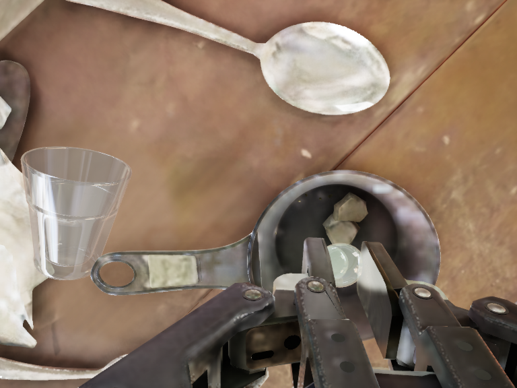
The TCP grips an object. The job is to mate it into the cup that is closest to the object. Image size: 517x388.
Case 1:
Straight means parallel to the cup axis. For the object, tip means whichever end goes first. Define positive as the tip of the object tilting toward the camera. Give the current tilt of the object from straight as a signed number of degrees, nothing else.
19
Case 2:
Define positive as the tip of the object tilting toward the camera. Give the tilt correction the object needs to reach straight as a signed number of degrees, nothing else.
-19
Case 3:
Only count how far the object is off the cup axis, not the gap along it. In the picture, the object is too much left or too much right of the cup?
Too much left
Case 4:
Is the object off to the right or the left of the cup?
It's off to the left.
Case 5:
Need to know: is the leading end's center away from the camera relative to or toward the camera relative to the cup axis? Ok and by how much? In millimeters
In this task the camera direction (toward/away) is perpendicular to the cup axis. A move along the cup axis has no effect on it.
toward, 10.3 mm
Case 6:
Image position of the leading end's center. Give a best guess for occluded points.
(338, 260)
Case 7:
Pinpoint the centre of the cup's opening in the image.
(342, 261)
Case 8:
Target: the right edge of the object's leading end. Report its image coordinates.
(361, 255)
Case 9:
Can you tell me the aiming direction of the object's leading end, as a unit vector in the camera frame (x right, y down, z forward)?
[0.04, -0.44, 0.90]
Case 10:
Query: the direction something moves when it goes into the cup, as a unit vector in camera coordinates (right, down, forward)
[0.11, -0.13, 0.98]
